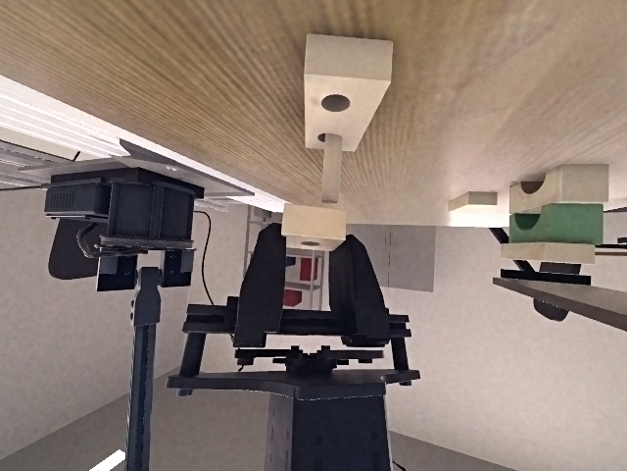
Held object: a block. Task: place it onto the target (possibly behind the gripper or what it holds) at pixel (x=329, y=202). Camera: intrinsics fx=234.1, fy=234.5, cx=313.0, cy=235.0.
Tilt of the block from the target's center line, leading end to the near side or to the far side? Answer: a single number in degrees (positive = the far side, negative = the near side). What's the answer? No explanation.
12.1
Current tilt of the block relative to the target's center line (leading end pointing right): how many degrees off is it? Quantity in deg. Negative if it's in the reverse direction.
-0.1
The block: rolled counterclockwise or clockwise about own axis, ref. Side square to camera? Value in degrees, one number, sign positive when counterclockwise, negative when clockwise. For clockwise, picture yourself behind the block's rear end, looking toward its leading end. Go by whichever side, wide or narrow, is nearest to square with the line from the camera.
-6.2
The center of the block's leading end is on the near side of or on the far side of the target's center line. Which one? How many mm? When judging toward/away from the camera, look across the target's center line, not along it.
Unclear from this view: probably between 2.0 mm to the near side and 10.0 mm to the far side. A closer look or another angle would help.
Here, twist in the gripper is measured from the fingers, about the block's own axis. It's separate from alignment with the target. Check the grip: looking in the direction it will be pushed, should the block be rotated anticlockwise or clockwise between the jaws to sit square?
It should be rotated clockwise between the jaws.
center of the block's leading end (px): [312, 216]
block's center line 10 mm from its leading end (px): [310, 234]
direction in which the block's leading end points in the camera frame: [0.06, -0.97, 0.25]
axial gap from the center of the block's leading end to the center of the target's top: 7.6 mm
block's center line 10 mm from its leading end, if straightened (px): [310, 235]
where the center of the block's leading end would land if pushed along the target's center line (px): [312, 201]
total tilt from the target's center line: 12.1°
